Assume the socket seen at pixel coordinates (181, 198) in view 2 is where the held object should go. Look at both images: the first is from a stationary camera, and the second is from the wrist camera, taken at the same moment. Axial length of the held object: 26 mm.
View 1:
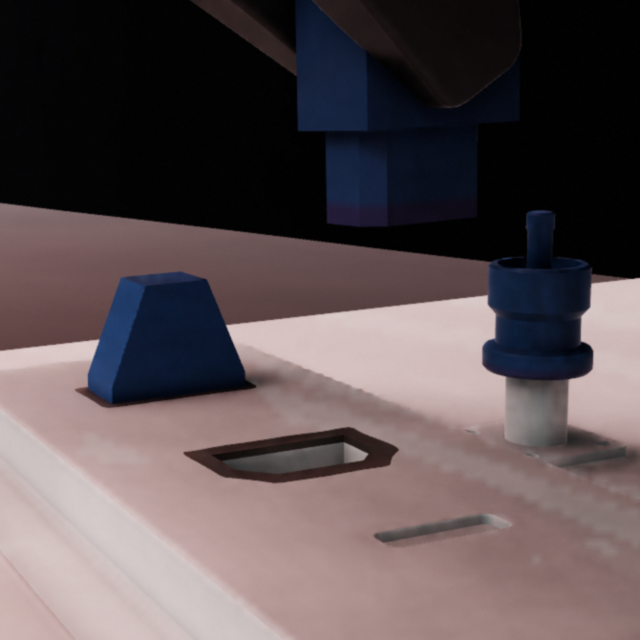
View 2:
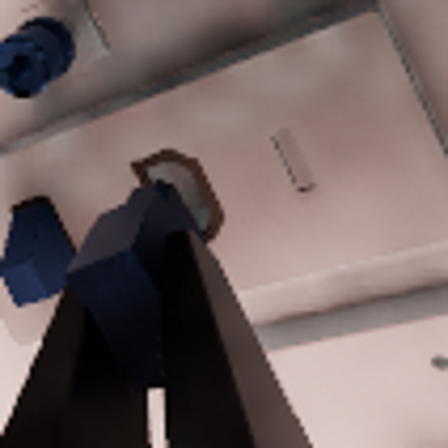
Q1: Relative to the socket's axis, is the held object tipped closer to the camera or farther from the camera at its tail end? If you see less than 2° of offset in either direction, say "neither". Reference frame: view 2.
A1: neither

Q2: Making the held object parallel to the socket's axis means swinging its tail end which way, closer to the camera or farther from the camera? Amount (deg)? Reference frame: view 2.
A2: 1.0° closer

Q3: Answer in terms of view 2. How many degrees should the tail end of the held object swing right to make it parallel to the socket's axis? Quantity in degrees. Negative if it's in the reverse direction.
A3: 0.9

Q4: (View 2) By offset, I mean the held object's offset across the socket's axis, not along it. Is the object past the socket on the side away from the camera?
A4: No
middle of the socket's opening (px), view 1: (299, 455)
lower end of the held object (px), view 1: (408, 219)
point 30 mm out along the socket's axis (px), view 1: (297, 204)
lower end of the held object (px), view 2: (172, 221)
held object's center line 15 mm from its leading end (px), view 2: (153, 273)
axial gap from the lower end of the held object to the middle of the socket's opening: 28.4 mm
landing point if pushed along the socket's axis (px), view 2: (196, 151)
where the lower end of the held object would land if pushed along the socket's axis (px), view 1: (406, 464)
